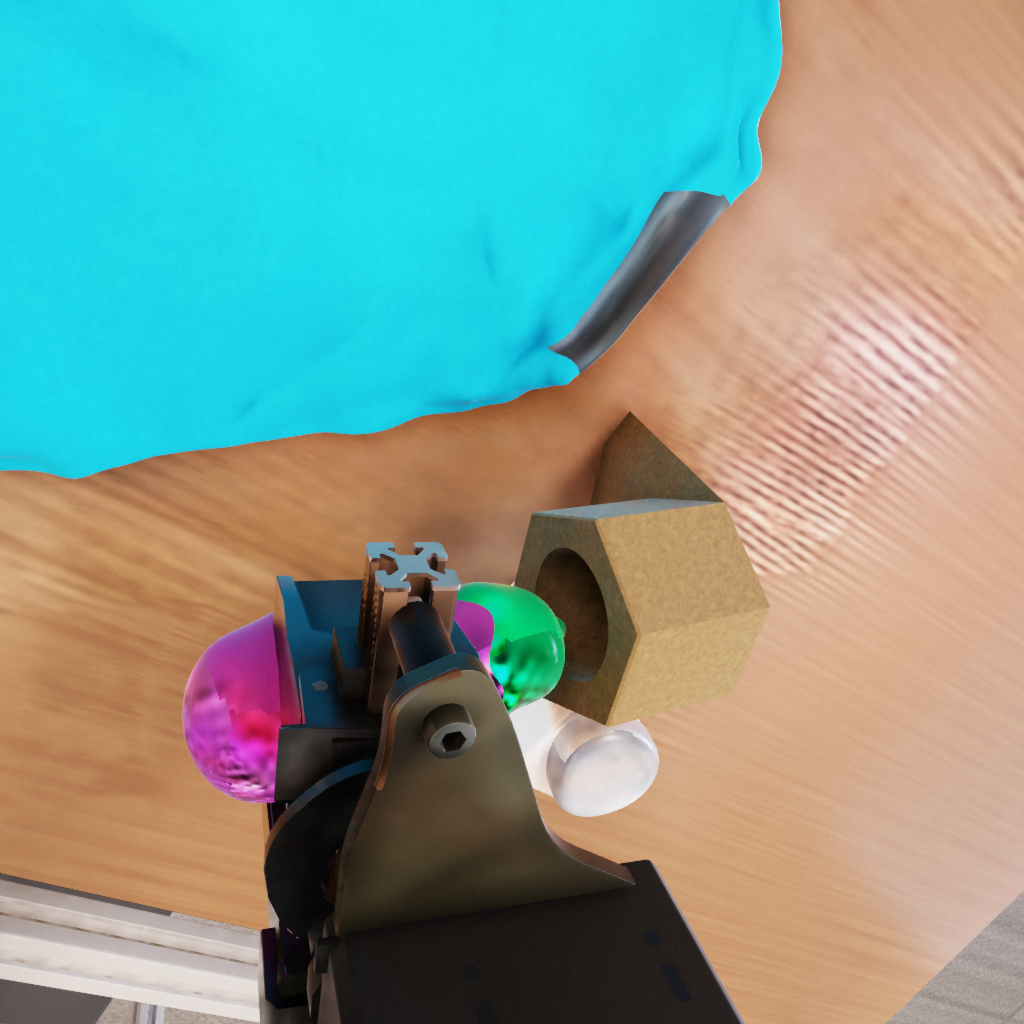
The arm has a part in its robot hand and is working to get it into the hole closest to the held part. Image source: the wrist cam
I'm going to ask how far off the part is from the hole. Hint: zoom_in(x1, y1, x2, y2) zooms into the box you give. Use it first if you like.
zoom_in(80, 360, 690, 970)
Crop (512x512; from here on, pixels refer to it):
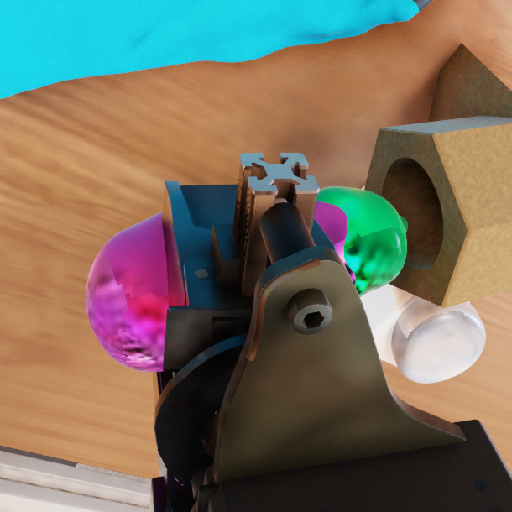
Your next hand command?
Tilt the part's rear end 4 degrees toward the top of the picture, pivoting on its leading end. Move the part 2.3 mm toward the top of the picture. Then guide it straight in.
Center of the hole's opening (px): (408, 214)
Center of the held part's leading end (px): (404, 224)
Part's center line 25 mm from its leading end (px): (317, 249)
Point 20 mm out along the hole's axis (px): (339, 227)
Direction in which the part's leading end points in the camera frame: [0.84, -0.17, 0.51]
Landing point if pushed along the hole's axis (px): (411, 223)
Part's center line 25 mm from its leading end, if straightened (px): (315, 242)
